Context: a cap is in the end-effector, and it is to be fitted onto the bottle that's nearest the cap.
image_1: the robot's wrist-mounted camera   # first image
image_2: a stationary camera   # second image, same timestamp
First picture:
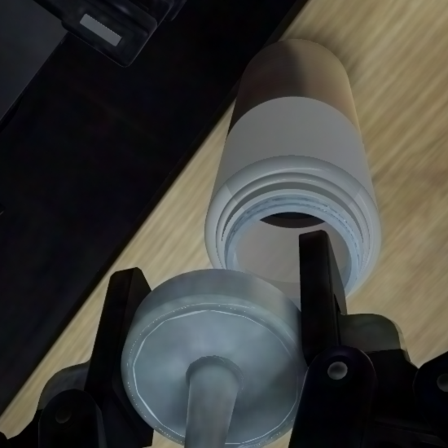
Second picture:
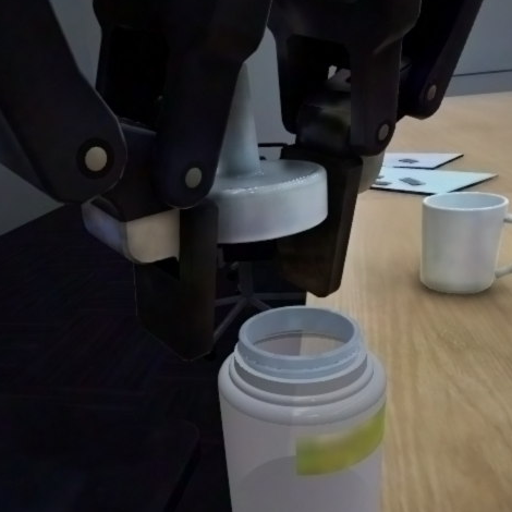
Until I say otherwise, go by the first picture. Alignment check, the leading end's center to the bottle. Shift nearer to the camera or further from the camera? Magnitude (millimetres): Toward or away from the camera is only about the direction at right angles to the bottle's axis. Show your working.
The first picture: leading end at (220, 347), bottle at (291, 264)
The second picture: leading end at (243, 218), bottle at (298, 329)
Let g be the gap along the axis, d the offset away from the first picture's camera, and s the offset to the right in the first picture
s ≈ -14.9 mm
In the first picture it looks 18.2 mm out along the axis: 0.51 g + 0.86 d + 0.06 s = 18.2
In the second picture it looks 27.0 mm out along the axis: 0.89 g - 0.4 d + 0.2 s = 27.0
Solving: g = 34.5 mm, d = 1.8 mm
=> 1.8 mm nearer
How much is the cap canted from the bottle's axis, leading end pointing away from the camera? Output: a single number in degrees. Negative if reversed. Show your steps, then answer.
Leading end at (220, 347)
20 mm back along its center line: (209, 412)
If it were straight, that would be at (210, 412)
The difference has a component of 0.5 px further from the camera
At about 4.15 px/mm, that's 0.5 / 4.15 = 0.1 mm
Its back end leans asin(0.1 / 20) = 0° that way
=> 0
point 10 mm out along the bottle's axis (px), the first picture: (291, 286)
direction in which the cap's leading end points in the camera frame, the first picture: [0.11, -0.36, 0.93]
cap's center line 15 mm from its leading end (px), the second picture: (238, 154)
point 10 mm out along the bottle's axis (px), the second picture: (297, 296)
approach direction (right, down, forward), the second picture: [0.09, 0.91, 0.41]
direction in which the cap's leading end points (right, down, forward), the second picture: [0.10, 0.90, 0.42]
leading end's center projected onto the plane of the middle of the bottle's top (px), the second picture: (252, 344)
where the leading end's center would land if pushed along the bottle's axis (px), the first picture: (233, 265)
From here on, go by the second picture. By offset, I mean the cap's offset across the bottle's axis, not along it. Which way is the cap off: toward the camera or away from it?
Toward the camera, 7.8 mm.
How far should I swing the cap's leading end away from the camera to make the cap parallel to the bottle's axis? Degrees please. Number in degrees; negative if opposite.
-1
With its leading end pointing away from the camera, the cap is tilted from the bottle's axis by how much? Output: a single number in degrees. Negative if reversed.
+1
